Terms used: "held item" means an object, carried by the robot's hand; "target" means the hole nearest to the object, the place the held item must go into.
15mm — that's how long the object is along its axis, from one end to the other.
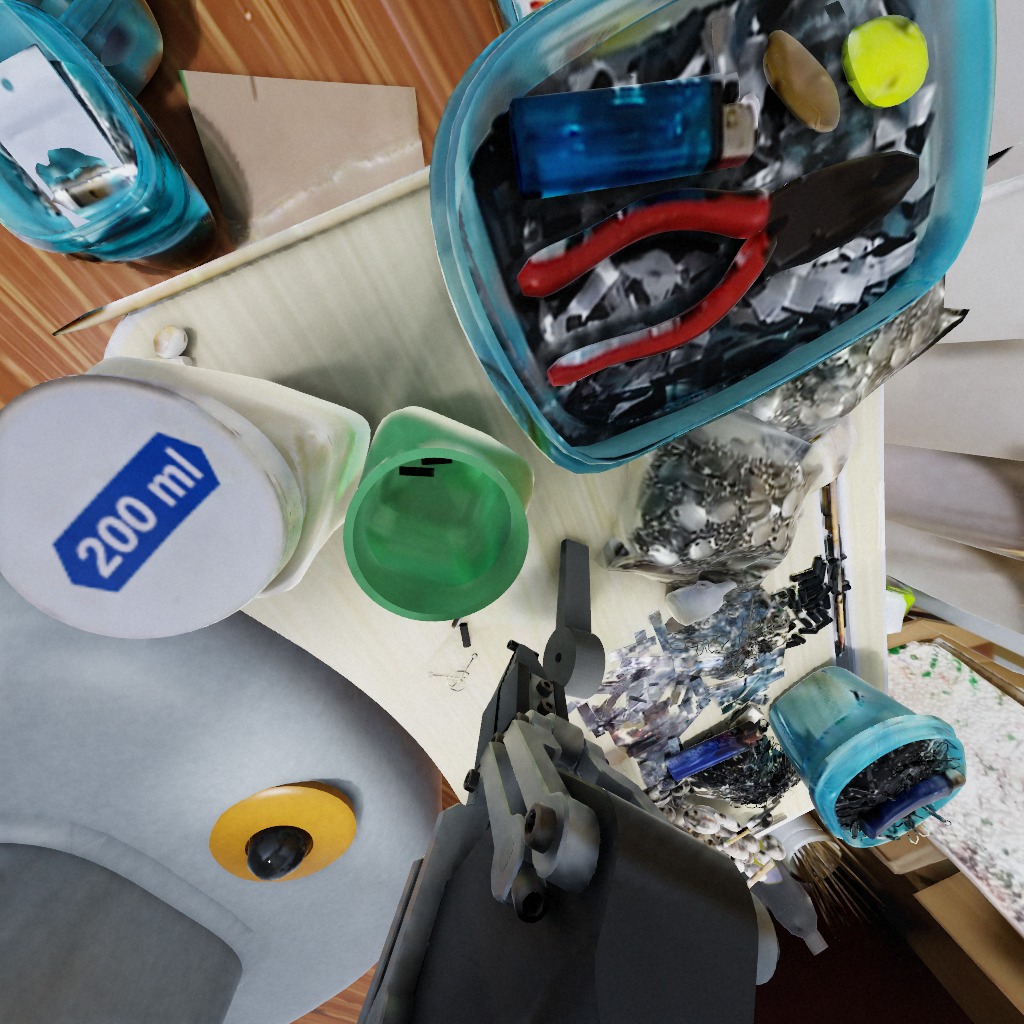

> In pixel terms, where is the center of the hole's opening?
(558, 657)

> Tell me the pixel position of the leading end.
(536, 657)

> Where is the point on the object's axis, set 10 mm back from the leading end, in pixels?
(518, 648)

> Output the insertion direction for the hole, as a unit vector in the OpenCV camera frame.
[0.89, 0.34, 0.30]

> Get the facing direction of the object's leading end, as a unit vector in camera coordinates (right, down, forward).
[0.85, 0.50, 0.18]

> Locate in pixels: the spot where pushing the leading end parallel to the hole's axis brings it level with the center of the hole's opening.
(565, 664)

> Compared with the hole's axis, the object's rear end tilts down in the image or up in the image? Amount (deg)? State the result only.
Up, 11 degrees

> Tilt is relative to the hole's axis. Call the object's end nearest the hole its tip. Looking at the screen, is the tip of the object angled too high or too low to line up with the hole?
Too low

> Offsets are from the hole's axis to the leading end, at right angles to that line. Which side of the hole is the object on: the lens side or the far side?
the lens side

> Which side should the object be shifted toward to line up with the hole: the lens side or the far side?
the far side

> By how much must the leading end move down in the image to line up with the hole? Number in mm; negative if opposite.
-2.3

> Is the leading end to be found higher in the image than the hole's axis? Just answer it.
No
